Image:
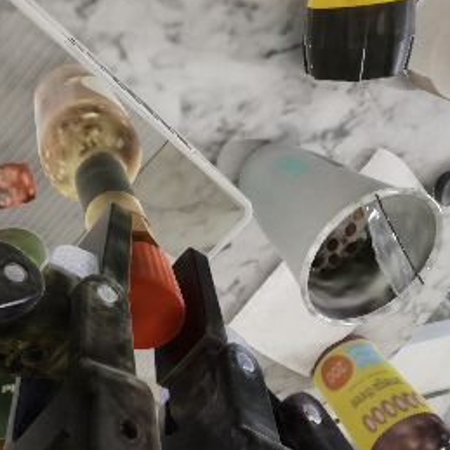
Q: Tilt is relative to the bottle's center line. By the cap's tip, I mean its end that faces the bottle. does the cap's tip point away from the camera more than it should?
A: yes

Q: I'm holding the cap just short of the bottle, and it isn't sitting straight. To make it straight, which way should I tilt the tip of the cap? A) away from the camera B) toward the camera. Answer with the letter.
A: B

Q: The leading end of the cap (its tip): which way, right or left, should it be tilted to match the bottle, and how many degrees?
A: Left, 8°

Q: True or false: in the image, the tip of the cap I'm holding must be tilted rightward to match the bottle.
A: False

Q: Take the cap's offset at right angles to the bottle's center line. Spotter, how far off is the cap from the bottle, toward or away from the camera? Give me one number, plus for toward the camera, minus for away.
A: -2.0 mm

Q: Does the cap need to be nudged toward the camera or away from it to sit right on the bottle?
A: Toward it

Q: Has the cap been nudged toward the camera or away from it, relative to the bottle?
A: Away from it
